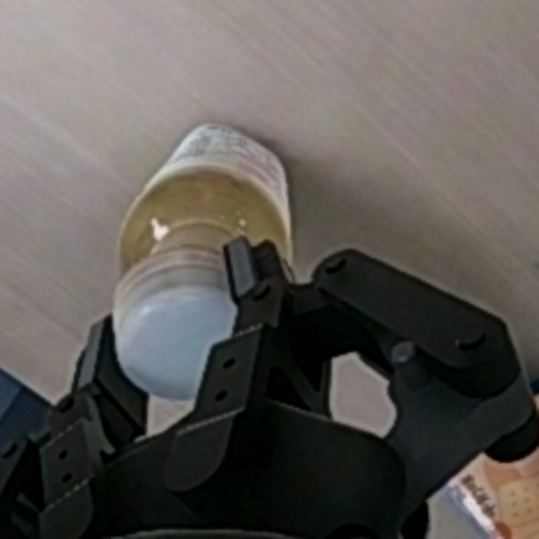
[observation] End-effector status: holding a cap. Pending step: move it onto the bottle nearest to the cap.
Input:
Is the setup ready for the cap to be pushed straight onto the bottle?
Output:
No. Tilt the cap's back end 14 degrees to the left and 12 degrees toward the viewer, pivoting on its leading end. Move the cap 2.6 mm to the right. Then slide it straight on.
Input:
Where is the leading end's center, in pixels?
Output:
(182, 306)
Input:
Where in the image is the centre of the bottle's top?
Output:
(193, 300)
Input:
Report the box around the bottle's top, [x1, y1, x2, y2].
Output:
[135, 244, 251, 352]
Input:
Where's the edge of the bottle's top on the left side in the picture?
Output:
(136, 285)
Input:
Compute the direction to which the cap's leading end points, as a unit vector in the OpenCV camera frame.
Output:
[-0.13, -0.64, 0.76]
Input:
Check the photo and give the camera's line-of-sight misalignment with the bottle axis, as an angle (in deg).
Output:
22 degrees
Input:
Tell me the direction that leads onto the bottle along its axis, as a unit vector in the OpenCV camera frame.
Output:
[0.07, -0.42, 0.90]
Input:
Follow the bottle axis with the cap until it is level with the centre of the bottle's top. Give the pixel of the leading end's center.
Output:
(184, 297)
